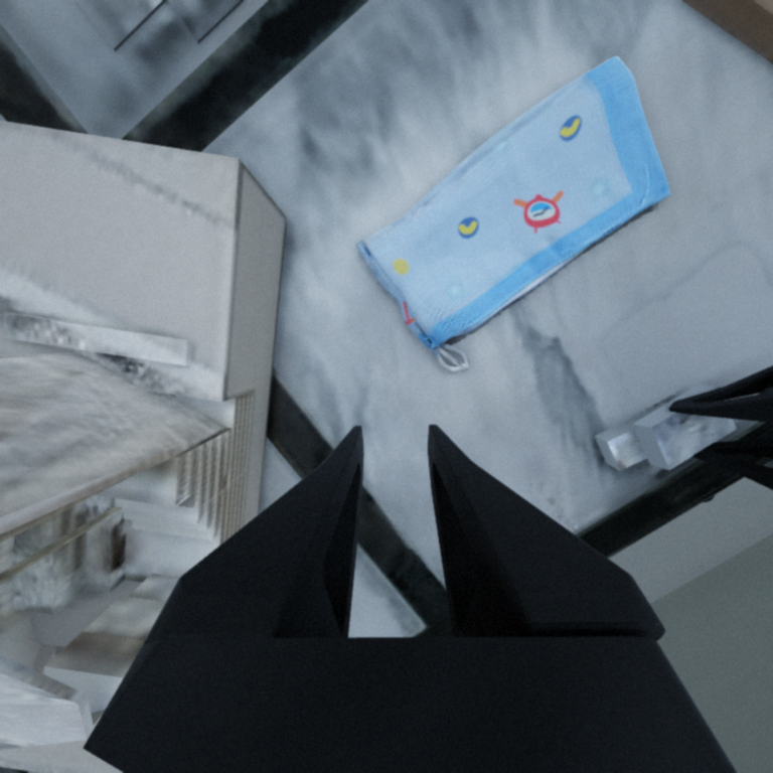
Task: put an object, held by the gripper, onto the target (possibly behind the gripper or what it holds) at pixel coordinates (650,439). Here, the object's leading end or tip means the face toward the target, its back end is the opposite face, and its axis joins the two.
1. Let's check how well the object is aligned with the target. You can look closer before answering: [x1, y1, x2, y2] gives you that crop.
[583, 310, 773, 500]
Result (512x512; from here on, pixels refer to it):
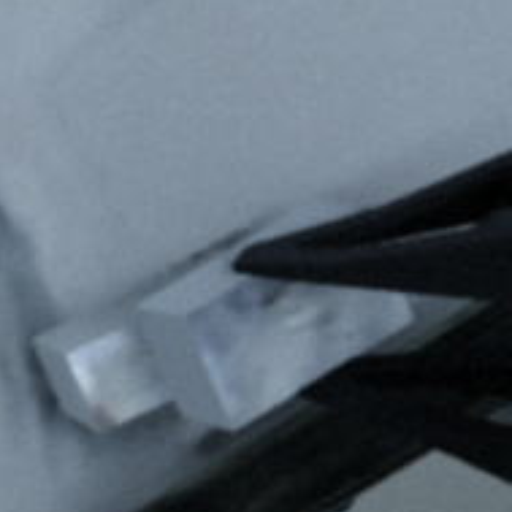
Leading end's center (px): (244, 308)
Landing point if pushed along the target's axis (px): (224, 302)
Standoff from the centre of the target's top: 7.7 mm
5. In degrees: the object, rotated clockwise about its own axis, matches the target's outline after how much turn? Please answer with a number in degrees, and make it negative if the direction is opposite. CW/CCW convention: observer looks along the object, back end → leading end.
-0.1
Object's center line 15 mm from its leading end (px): (293, 317)
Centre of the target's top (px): (181, 347)
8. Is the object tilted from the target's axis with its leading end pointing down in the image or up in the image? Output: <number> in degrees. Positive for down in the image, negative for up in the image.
6.9
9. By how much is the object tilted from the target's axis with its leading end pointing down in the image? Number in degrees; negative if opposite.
6.9
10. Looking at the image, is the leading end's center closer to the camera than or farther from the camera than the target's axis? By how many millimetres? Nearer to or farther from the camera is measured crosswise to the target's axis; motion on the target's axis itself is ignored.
Farther, 7.3 mm
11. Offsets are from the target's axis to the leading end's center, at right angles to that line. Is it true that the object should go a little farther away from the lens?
No
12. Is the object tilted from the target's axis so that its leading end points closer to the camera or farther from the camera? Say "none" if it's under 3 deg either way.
Closer
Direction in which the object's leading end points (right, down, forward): [-0.11, -0.06, 0.99]
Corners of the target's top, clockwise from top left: (64, 354), (266, 258), (300, 341), (99, 434)
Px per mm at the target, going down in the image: 2.7
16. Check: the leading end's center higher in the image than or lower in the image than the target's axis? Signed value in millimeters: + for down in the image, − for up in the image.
-20.6
